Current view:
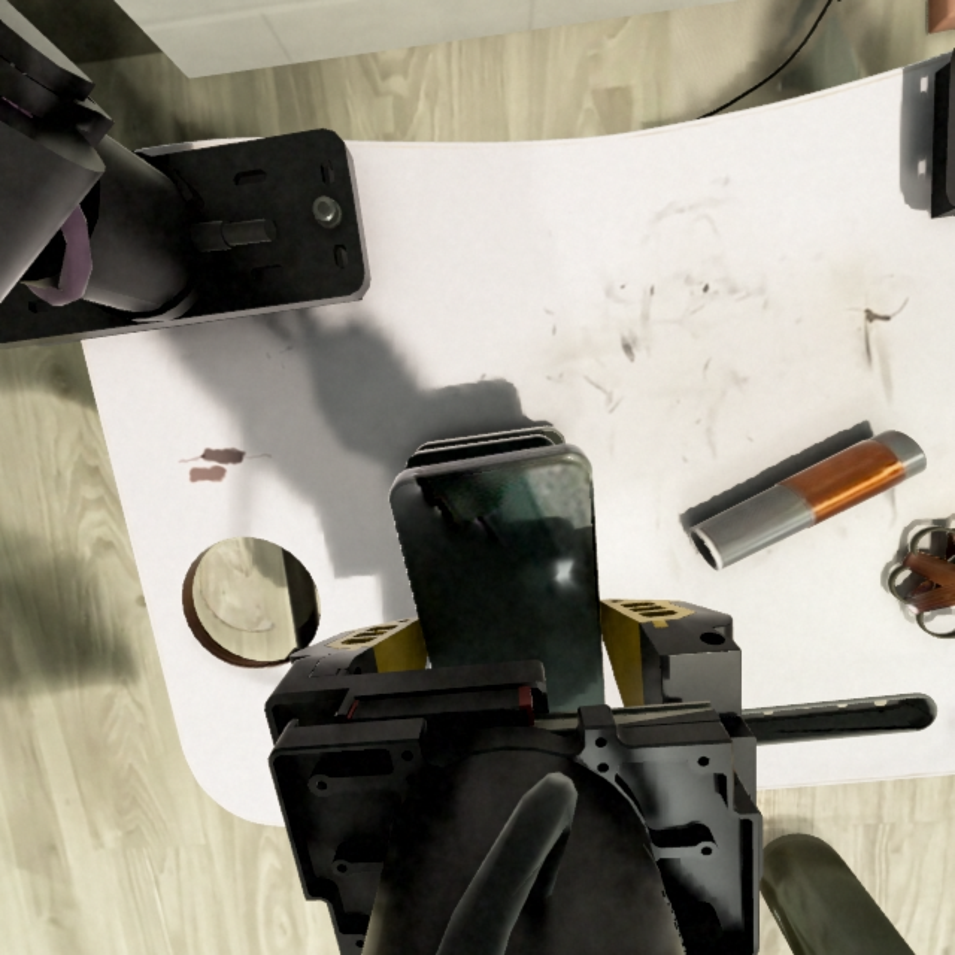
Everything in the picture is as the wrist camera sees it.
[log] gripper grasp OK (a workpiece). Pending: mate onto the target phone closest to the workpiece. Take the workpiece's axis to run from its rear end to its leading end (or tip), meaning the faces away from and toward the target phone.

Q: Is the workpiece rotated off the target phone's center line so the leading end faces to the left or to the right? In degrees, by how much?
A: Left, 1°
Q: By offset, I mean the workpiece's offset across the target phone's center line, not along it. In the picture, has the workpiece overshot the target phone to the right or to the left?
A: It has overshot to the right.
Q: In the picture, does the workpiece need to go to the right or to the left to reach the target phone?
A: It needs to go to the left.
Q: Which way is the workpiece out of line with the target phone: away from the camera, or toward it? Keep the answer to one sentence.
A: It is out of line toward the camera.
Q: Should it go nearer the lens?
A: No
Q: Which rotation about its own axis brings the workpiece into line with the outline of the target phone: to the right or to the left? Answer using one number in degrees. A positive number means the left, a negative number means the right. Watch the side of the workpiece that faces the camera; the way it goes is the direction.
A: 1
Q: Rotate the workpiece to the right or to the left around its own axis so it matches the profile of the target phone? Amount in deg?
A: Left, 1°
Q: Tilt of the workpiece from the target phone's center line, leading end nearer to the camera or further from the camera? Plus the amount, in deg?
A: Nearer, 14°
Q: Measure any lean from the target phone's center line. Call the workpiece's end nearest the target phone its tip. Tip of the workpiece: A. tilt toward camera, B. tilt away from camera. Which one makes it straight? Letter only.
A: B
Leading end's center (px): [510, 616]
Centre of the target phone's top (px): [502, 601]
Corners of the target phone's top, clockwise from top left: [401, 456], [555, 433], [594, 734], [456, 749]
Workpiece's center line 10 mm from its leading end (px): [511, 632]
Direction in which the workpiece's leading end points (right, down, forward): [0.01, -0.40, 0.92]
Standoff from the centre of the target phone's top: 27 mm
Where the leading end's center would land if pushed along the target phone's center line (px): [508, 591]
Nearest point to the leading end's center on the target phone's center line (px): [503, 627]
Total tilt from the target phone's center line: 14°
